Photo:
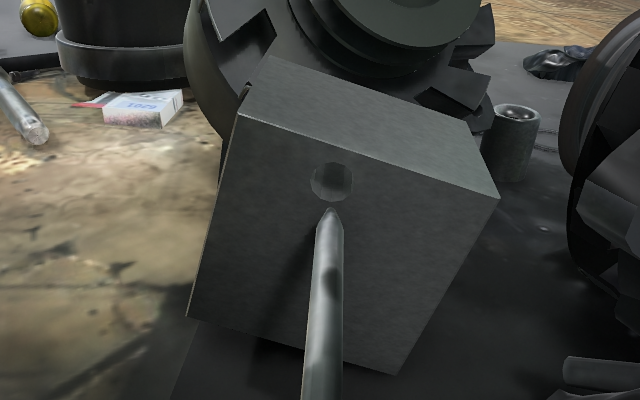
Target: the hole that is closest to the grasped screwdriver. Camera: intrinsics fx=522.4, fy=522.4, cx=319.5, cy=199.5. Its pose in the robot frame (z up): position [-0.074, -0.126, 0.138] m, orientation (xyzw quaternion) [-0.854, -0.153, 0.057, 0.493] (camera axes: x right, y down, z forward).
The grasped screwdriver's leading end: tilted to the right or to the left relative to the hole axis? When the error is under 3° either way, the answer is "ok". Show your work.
Leading end at (330, 210)
50 mm back along its center line: (323, 365)
If it were straight, that would be at (314, 369)
The difference has a component of 7.9 px to the right
At about 6.12 px/mm, that's 7.9 / 6.12 = 1.3 mm
Its tail end leans asin(1.3 / 50) = 1° that way, so its leading end points to the left
=> ok

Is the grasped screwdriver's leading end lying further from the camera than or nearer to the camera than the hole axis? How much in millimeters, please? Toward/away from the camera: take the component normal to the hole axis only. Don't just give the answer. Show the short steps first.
Leading end at (330, 210), hole at (332, 182)
Gap along the axis ≈ 5.7 mm
Pushed straight in, it lands at (332, 199)
Its miss has a component of 16.5 px further from the camera
Scale that way ≈ 3.44 px/mm
Offset = 16.5 / 3.44 = 4.8 mm
=> 4.8 mm further

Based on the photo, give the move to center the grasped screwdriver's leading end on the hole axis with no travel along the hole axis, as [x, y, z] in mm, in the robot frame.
[-0.2, -0.1, 4.8]

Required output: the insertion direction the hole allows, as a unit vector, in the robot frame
[-0.25, 0.97, 0.00]

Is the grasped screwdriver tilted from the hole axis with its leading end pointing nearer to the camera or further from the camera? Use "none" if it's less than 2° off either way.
none

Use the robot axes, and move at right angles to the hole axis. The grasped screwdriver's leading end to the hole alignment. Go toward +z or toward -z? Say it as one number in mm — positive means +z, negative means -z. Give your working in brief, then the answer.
Move to the right ≈ -0.3 mm, along [0.97, 0.25, -0.02]
Move further from the camera ≈ -4.8 mm, along [-0.02, -0.01, -1.00]
z: -0.3 × -0.02 + -4.8 × -1.0 = 4.8 mm
=> 4.8

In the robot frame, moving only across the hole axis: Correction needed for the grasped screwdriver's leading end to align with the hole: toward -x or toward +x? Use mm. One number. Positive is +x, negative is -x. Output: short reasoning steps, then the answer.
Move to the right ≈ -0.3 mm, along [0.97, 0.25, -0.02]
Move further from the camera ≈ -4.8 mm, along [-0.02, -0.01, -1.00]
x: -0.3 × 0.97 + -4.8 × -0.02 = -0.2 mm
=> -0.2

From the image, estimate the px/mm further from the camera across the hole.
3.5

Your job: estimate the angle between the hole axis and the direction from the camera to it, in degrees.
28

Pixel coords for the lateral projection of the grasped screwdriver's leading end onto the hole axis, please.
(331, 193)
